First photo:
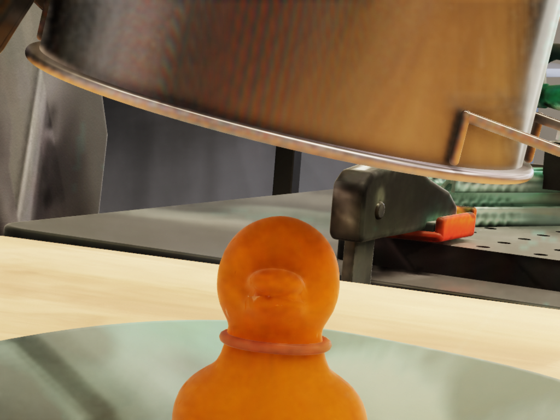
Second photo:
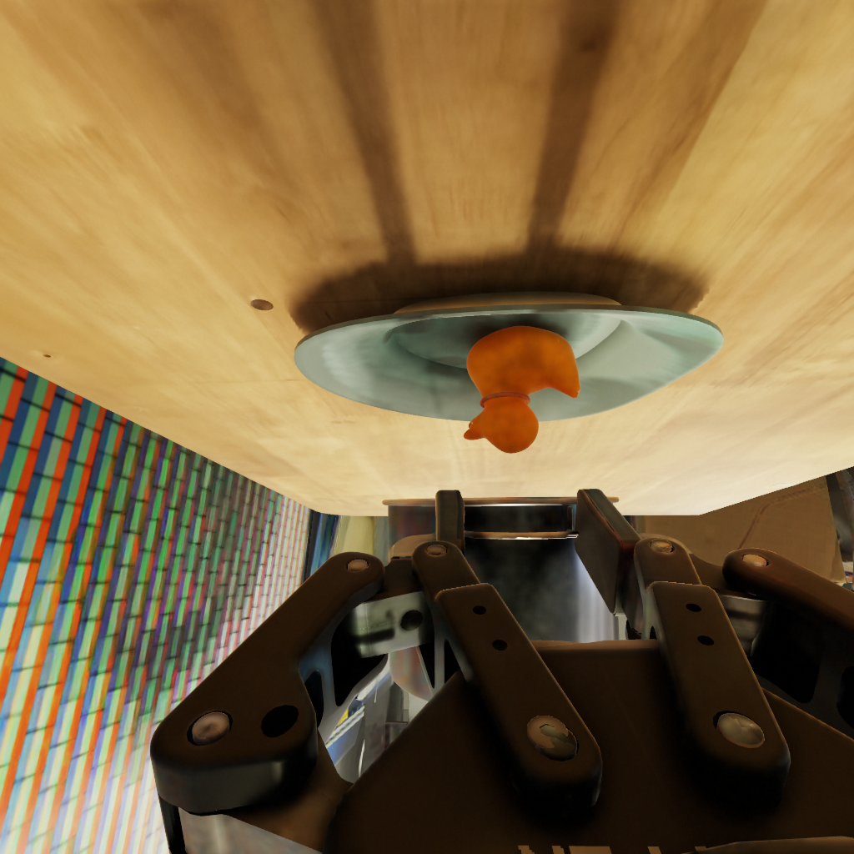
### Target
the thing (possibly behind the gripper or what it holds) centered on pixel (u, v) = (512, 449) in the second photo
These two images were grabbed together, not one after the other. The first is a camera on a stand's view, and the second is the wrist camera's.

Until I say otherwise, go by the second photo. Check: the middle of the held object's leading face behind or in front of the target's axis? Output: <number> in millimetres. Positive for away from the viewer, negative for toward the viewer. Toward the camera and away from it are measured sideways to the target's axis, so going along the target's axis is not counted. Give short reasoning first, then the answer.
The second photo: leading end at (497, 497), target at (512, 449)
The first photo: leading end at (278, 115), target at (282, 222)
Let g be the gap along the axis, d the offset away from the second photo's camera, and s the offset to the right in the second photo
s ≈ -7.0 mm
In the second photo it looks 19.8 mm out along the axis: 0.97 g + 0.25 d = 19.8
In the first photo it looks -2.3 mm across the axis (right is positive): 0.94 d + 0.34 s = -2.3
Solving: g = 20.4 mm, d = 0.1 mm
So: +0.1
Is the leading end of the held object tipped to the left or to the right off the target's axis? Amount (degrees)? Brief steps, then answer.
Leading end at (497, 497)
30 mm back along its center line: (499, 571)
If it were straight, that would be at (499, 572)
The difference has a component of 0.2 px to the left
At about 2.49 px/mm, that's 0.2 / 2.49 = 0.1 mm
Its back end leans asin(0.1 / 30) = 0° that way
So: 0 degrees
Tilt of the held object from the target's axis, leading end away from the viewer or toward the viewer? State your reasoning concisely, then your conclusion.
If it were straight, the held object would be seen about 81° from end-on
It's seen about 90° from end-on
Its back end leans 90 - 81 = 9° away from the viewer, so its leading end points toward the viewer
So: toward
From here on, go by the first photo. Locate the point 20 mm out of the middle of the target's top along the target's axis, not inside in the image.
(291, 117)
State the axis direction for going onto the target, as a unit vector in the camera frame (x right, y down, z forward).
[-0.08, 0.99, 0.09]
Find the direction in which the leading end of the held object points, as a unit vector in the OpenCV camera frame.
[-0.23, 0.96, 0.15]
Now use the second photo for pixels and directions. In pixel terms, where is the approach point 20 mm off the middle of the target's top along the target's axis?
(513, 496)
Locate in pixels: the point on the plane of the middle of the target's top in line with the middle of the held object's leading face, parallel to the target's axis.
(495, 450)
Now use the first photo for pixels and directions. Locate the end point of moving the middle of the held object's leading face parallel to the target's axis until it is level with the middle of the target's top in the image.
(270, 225)
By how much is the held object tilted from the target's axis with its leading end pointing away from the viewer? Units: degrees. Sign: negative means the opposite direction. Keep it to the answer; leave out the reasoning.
+3
